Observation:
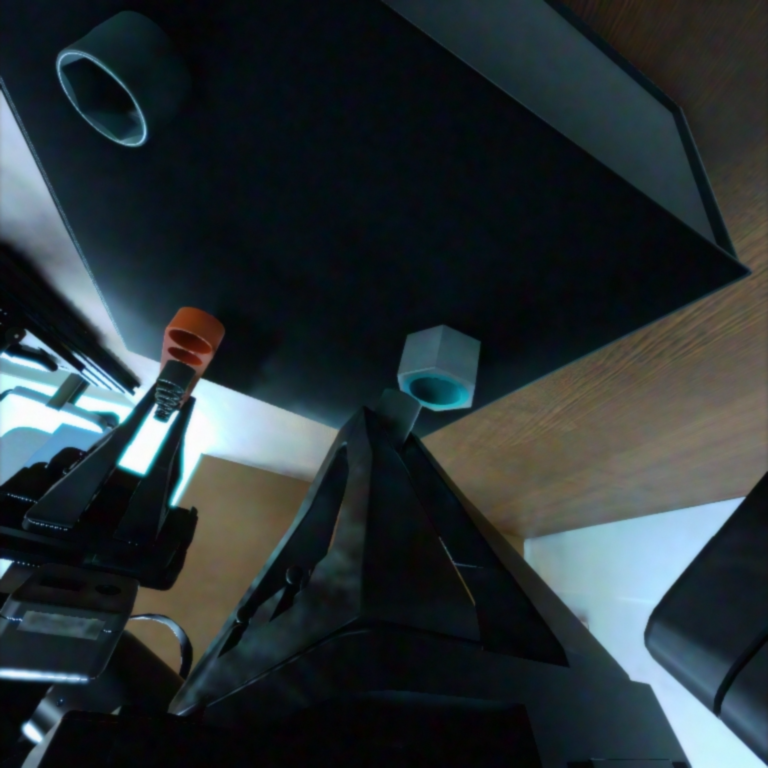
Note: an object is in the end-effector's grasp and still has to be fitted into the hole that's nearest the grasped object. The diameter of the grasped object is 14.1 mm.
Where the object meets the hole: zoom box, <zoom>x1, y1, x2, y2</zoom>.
<zoom>320, 310, 480, 470</zoom>
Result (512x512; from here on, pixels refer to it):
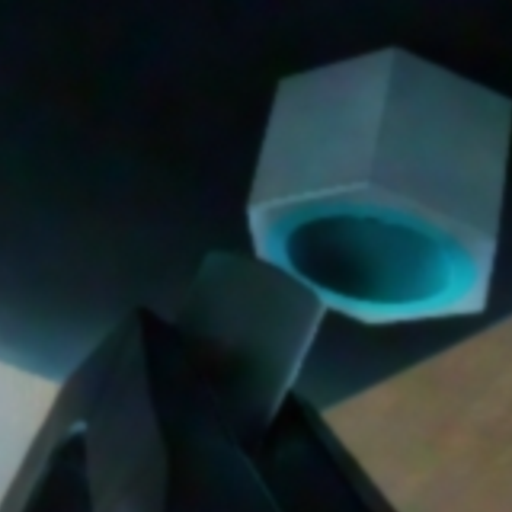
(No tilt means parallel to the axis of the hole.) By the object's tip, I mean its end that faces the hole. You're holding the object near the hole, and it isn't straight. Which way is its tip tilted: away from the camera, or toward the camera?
toward
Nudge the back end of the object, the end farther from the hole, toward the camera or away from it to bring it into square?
Toward the camera
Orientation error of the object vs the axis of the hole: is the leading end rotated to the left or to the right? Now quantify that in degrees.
12° right
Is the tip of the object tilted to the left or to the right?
The tip is tilted to the right.
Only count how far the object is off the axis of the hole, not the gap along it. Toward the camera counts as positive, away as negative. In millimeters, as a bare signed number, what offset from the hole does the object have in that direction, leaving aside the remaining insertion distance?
4
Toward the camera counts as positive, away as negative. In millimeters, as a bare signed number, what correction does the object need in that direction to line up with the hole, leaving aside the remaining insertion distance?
-4
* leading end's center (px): [268, 277]
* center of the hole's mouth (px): [368, 262]
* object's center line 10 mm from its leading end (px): [229, 360]
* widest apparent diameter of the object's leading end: 130 px
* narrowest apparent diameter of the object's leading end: 29 px
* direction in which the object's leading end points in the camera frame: [0.43, -0.87, 0.23]
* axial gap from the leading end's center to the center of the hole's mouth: 7 mm
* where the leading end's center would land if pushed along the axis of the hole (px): [280, 226]
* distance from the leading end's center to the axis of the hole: 11 mm
